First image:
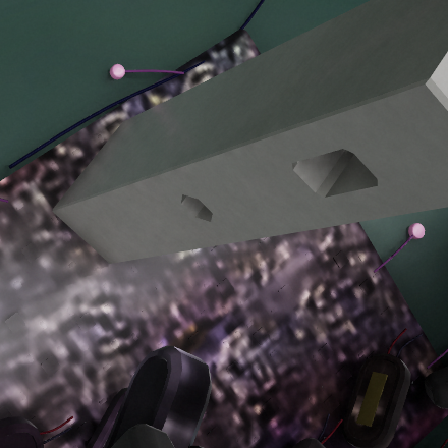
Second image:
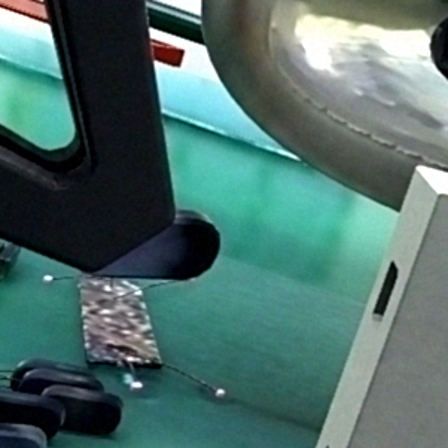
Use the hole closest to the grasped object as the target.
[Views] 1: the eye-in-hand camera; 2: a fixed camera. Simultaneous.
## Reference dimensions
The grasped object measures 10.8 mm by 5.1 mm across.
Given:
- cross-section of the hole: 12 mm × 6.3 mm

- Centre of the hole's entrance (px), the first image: (333, 174)
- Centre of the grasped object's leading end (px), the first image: (183, 351)
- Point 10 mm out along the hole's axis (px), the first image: (290, 236)
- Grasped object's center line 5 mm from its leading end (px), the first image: (166, 395)
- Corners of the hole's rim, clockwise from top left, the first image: (287, 164), (348, 147), (382, 184), (320, 198)
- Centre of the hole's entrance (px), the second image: (384, 295)
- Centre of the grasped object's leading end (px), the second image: (215, 247)
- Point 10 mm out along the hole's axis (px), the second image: (330, 284)
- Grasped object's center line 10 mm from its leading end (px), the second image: (152, 242)
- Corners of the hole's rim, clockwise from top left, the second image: (392, 258), (399, 272), (377, 333), (370, 317)
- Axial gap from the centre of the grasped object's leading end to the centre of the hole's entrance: 29.5 mm
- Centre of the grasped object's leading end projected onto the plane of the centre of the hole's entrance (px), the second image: (383, 282)
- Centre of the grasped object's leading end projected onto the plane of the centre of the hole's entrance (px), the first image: (322, 154)
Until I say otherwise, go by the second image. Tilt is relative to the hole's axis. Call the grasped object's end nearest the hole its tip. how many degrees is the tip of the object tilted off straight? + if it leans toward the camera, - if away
-14°
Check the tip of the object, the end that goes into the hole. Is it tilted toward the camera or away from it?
Away from it
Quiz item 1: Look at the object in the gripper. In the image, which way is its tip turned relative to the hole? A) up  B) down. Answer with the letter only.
A
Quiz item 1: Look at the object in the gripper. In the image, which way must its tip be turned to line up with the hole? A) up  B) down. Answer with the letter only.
B
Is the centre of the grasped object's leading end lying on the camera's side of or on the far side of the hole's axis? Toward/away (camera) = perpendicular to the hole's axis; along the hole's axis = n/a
Far side
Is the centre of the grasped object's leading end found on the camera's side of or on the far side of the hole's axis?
Far side
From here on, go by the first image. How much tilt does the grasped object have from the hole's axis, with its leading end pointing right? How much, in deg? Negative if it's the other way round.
-14
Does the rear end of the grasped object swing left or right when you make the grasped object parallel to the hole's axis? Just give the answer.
Left
